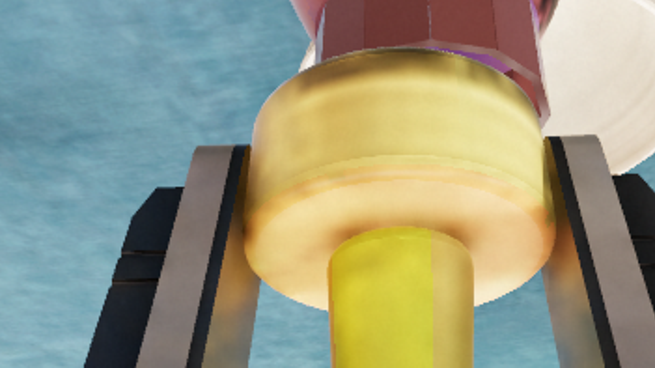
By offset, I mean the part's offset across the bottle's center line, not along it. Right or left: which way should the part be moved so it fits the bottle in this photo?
right
